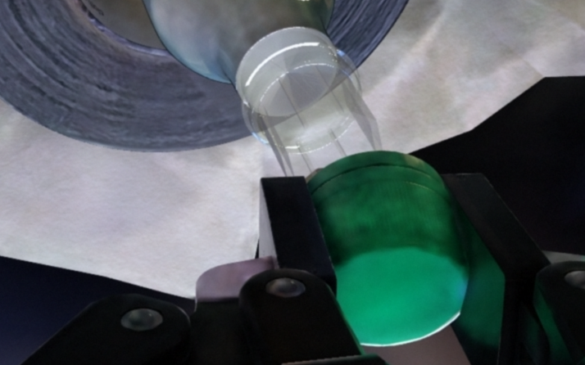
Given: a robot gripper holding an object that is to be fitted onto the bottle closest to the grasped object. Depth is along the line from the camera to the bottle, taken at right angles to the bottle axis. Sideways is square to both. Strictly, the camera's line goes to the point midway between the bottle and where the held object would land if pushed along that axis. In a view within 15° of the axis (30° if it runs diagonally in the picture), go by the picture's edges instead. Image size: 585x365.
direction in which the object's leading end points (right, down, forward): [-0.01, -0.67, 0.74]
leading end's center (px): (370, 205)

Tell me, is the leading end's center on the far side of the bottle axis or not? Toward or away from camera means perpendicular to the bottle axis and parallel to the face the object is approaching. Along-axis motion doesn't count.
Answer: no

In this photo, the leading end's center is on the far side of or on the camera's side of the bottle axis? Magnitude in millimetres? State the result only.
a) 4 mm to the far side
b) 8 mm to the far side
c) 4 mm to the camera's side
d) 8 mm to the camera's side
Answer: d

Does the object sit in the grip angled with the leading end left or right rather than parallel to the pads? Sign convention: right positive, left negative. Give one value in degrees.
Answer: 0
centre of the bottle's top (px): (332, 154)

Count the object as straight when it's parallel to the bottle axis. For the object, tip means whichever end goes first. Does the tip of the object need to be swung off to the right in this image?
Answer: No.

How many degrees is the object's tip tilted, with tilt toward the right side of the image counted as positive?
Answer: 12°
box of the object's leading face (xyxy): [296, 149, 445, 255]
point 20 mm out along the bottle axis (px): (369, 220)
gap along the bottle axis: 25 mm
